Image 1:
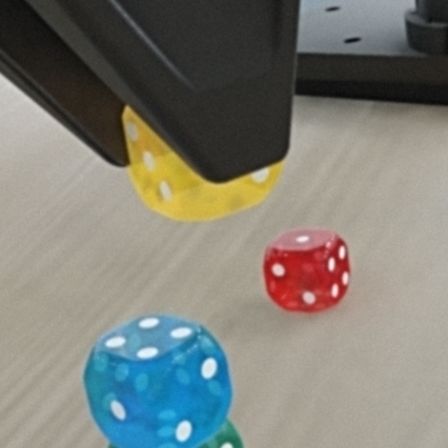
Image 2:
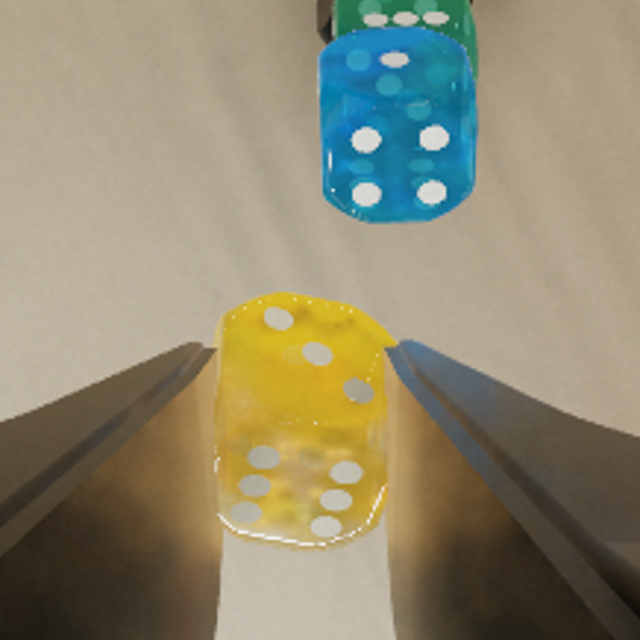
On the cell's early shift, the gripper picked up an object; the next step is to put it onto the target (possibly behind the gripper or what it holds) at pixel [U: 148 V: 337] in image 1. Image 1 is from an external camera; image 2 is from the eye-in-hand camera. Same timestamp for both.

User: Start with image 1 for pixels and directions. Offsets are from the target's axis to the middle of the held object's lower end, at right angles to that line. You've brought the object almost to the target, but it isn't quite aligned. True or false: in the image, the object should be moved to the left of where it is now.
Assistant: True
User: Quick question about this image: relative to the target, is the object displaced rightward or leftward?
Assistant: It's displaced rightward.
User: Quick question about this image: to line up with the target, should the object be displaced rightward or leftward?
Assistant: It should be displaced leftward.
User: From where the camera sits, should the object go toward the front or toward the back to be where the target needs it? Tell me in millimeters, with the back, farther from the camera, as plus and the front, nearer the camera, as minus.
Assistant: +3.8 mm
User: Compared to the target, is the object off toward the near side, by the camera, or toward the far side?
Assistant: Toward the near side, 3.8 mm.
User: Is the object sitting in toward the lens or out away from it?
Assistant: in
